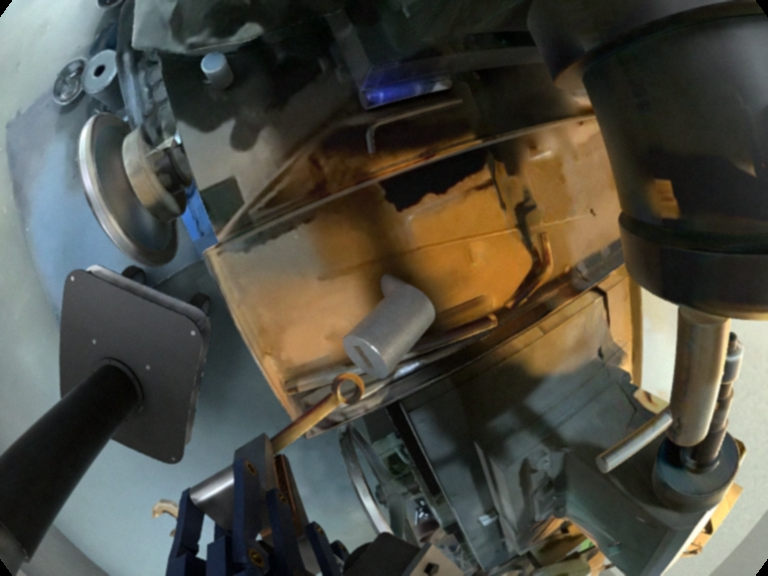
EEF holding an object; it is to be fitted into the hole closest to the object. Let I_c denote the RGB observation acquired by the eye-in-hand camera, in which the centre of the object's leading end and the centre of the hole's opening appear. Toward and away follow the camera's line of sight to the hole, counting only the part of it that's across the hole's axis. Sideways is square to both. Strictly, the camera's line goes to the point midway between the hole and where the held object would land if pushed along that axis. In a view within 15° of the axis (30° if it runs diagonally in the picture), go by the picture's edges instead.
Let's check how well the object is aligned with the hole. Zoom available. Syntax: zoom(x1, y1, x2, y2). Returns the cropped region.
zoom(240, 280, 420, 460)
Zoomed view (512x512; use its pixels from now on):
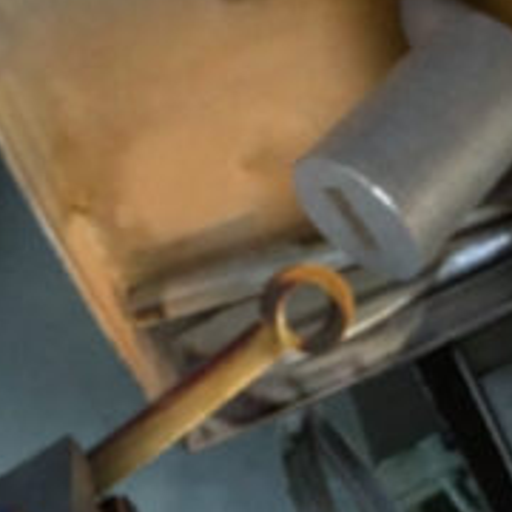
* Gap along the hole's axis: 12.7 mm

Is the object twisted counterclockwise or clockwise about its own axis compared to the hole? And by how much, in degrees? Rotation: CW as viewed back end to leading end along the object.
Counterclockwise, 12°

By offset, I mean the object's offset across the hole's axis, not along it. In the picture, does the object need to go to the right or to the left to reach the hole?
It needs to go to the left.

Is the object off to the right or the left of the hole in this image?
The right
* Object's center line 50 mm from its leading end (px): (153, 430)
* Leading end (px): (340, 280)
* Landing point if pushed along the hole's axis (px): (377, 240)

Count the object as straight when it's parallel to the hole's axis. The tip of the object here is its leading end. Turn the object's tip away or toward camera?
away

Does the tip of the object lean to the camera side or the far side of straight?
It leans to the camera side, by 8°.
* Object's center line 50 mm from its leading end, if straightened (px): (177, 453)

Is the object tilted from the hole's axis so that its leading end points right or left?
Right
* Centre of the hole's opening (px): (354, 221)
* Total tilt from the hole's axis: 11°
